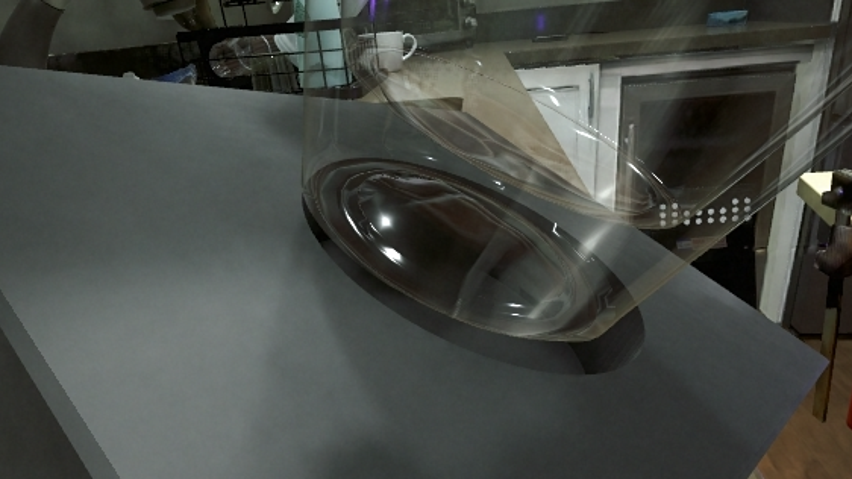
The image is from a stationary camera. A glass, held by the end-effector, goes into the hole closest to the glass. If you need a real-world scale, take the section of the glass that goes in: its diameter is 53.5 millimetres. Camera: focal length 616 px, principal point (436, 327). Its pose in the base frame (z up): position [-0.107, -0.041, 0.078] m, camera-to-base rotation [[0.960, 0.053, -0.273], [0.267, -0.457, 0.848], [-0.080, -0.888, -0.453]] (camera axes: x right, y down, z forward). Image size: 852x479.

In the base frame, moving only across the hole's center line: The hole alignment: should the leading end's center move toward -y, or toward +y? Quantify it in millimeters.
7 mm +y
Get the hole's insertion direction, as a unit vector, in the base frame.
[-0.46, 0.00, -0.89]
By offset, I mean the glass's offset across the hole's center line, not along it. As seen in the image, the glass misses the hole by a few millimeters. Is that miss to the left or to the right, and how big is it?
To the left, 3 mm
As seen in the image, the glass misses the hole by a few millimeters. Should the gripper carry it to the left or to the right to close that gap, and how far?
To the right, 3 mm
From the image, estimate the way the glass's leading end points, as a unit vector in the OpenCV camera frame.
[-0.39, 0.76, 0.52]
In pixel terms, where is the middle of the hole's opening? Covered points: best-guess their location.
(481, 249)
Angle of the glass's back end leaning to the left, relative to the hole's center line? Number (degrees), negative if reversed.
-1.0
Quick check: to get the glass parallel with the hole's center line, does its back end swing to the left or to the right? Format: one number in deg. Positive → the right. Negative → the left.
-1.0
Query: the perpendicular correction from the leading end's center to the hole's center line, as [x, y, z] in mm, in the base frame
[2.4, 6.6, -1.2]
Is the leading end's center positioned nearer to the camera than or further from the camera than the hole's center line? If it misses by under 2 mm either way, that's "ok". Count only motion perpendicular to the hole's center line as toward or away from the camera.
Nearer
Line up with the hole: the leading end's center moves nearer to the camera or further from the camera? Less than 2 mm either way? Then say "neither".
Further
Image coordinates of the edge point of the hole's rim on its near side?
(441, 338)
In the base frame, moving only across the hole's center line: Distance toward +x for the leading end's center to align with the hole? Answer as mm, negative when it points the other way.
2
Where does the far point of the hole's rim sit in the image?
(505, 195)
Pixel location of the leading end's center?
(462, 241)
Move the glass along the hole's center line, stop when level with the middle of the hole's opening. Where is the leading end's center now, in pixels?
(455, 256)
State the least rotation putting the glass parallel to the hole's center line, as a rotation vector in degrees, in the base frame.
[0, -1, 0]
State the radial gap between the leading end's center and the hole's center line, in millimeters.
7
